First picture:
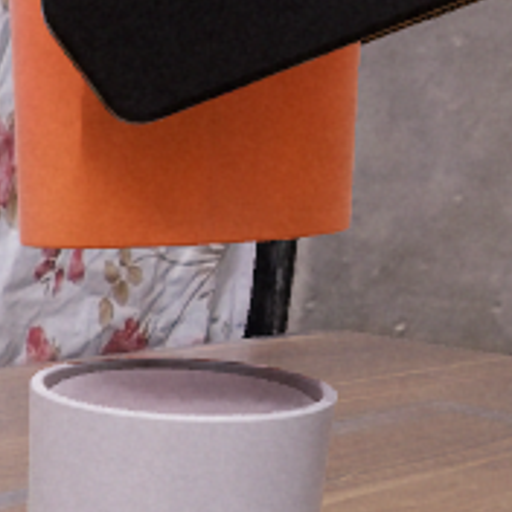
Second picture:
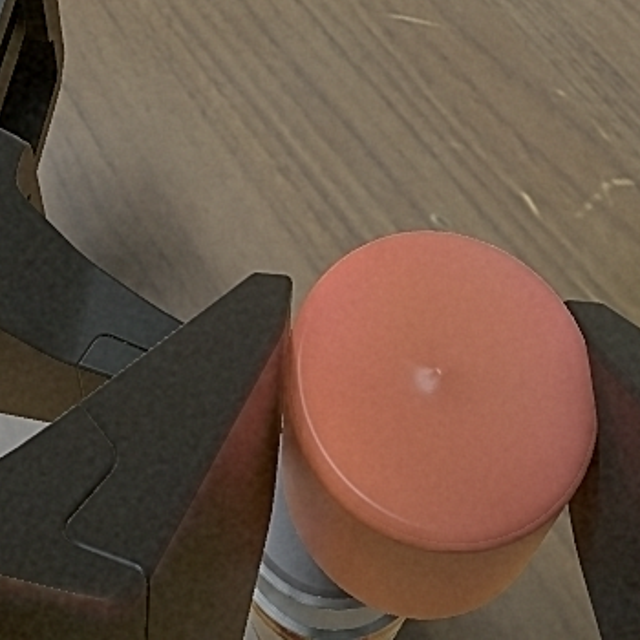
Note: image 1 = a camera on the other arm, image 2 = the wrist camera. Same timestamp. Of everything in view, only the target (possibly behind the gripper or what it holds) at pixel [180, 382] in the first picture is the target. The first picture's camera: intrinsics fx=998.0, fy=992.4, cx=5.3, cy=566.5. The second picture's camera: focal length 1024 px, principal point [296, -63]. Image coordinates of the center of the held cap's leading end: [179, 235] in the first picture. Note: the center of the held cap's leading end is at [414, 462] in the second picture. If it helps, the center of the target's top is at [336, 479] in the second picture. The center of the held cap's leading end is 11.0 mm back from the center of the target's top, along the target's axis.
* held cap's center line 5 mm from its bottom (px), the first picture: [180, 172]
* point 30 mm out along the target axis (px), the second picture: [345, 402]
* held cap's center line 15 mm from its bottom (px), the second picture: [429, 410]
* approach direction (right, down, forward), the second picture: [0.00, 0.64, 0.77]
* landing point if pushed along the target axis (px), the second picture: [405, 486]
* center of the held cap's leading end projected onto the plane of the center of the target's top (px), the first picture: [169, 365]

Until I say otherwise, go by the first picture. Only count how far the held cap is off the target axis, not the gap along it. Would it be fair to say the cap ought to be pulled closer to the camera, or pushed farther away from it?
pulled

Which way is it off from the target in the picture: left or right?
Left

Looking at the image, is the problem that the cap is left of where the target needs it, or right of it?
It's left of it.

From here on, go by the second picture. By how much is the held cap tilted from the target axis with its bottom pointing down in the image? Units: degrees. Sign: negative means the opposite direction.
4
